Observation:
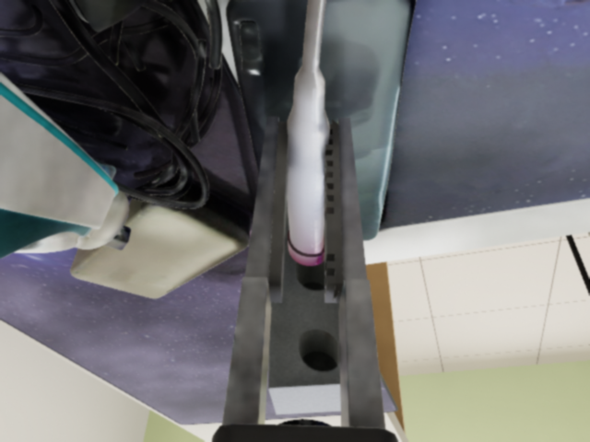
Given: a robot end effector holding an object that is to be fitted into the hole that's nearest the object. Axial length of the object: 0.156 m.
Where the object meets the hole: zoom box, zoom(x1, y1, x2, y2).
zoom(220, 110, 430, 320)
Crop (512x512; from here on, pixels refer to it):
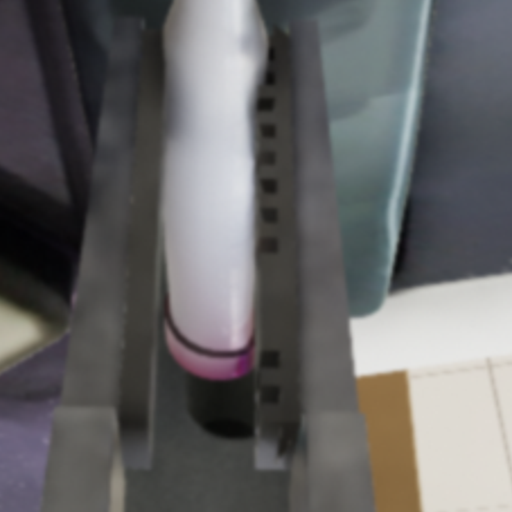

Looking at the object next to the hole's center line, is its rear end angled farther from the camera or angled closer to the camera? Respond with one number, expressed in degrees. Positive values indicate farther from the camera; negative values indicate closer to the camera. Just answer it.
1

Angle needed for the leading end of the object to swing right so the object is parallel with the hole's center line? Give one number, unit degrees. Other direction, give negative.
4

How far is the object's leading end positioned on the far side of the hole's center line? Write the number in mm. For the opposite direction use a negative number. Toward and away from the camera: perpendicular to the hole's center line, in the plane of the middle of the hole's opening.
-1.4

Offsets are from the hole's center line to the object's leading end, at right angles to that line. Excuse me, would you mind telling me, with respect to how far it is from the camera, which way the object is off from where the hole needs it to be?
Too near the camera

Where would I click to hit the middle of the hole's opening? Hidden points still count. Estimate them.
(228, 397)

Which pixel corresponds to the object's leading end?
(211, 342)

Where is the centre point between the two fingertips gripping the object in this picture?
(214, 58)

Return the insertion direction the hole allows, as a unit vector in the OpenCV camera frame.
[0.06, 0.62, 0.78]

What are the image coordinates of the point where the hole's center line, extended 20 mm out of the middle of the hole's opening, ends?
(224, 331)

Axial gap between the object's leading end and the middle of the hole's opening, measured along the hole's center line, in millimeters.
19.3 mm

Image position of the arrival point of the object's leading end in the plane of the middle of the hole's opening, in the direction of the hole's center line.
(216, 404)

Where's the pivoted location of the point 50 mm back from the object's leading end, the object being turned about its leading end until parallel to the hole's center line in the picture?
(194, 119)
